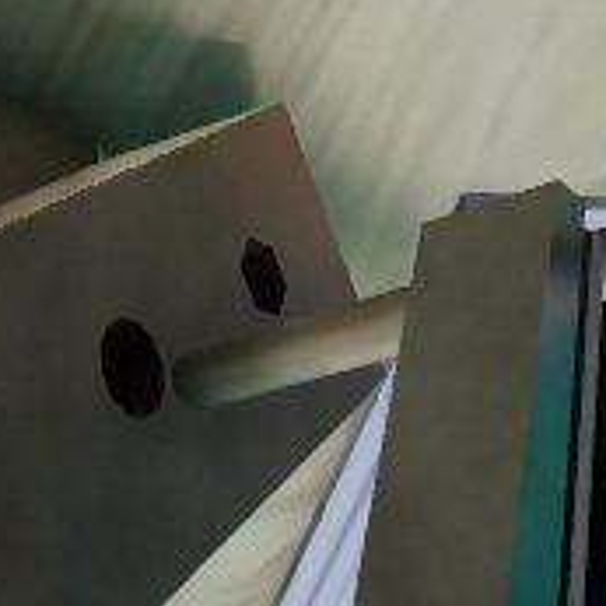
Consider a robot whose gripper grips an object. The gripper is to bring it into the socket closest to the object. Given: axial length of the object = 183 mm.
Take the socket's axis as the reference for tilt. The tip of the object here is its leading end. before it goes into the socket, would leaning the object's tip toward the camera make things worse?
no

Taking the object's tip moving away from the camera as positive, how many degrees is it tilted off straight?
13°

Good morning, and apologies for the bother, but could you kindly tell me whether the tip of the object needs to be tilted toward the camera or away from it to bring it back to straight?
Toward

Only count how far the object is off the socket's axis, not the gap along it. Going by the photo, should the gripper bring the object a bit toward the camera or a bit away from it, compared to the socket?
A bit toward the camera, 4.0 mm.

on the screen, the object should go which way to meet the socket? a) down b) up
b
